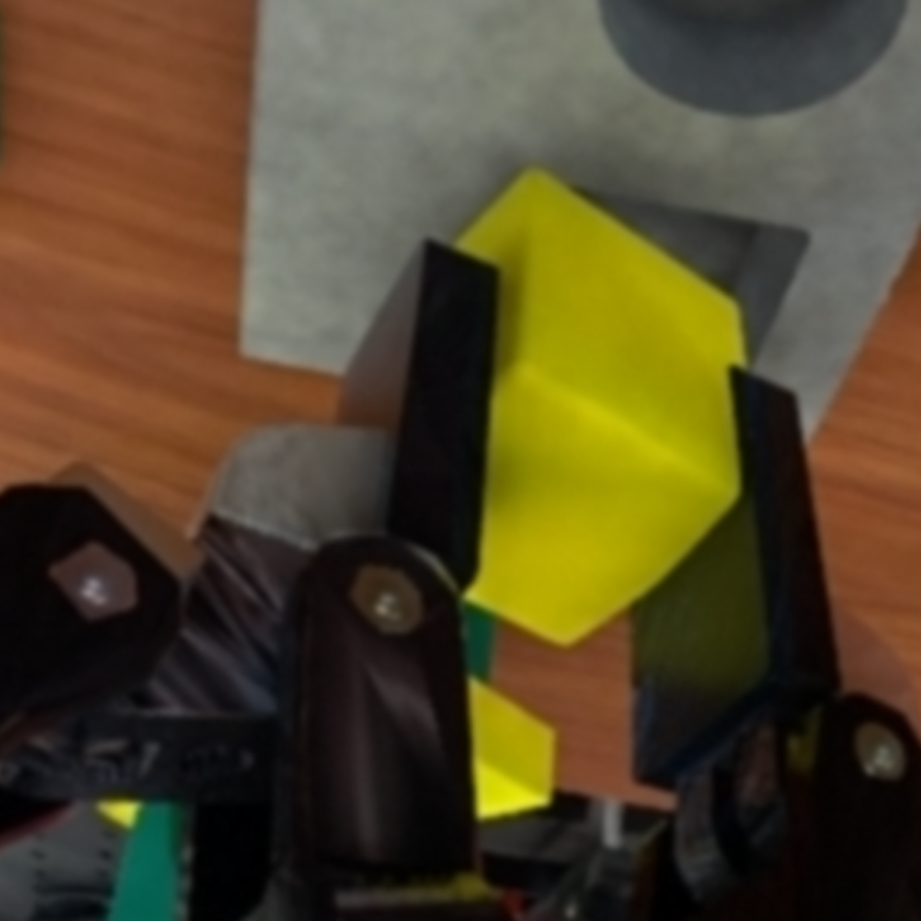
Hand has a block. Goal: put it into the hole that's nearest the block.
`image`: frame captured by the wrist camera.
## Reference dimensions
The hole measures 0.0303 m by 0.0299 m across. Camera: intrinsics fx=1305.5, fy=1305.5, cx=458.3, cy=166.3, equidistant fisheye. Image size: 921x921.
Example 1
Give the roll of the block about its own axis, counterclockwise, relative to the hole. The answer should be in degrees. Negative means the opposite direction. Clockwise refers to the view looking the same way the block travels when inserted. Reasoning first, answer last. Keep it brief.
Across its leading end, its midline runs from (445, 248) to (651, 378)
Matched to the hole, that would run from (421, 293) to (681, 337)
So it's rolled about 27° clockwise
Answer: -27
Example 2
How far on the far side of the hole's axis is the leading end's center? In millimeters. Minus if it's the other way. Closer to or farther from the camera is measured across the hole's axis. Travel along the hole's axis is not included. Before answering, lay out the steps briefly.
Leading end at (552, 316), hole at (647, 304)
Gap along the axis ≈ 6.5 mm
Pushed straight in, it lands at (555, 274)
Its miss has a component of 27.5 px to the near side
Scale that way ≈ 6.3 px/mm
Offset = 27.5 / 6.3 = 4.4 mm
Answer: -4.4
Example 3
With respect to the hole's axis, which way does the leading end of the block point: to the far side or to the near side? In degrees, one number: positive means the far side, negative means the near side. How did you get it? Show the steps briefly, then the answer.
If it were straight, the block would be seen about 46° from end-on
It's seen about 40° from end-on
Its rear end leans 46 - 40 = 6° to the near side, so its leading end points to the far side
Answer: 6
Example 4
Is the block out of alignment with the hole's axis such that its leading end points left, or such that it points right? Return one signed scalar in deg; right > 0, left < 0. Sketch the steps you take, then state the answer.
Leading end at (552, 316)
20 mm back along its center line: (547, 449)
If it were straight, that would be at (541, 463)
The difference has a component of 5.9 px right
At about 10.33 px/mm, that's 5.9 / 10.33 = 0.6 mm
Its rear end leans asin(0.6 / 20) = 2° that way, so its leading end points left
Answer: -2
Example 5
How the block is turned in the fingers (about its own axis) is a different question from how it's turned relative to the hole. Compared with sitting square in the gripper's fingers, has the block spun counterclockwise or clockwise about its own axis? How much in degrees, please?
Clockwise, 10 degrees
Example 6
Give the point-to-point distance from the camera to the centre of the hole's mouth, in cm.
14.9 cm
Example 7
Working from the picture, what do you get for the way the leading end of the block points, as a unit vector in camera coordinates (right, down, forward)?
[0.08, -0.55, 0.83]
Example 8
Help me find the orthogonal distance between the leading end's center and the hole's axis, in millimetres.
11.3 mm
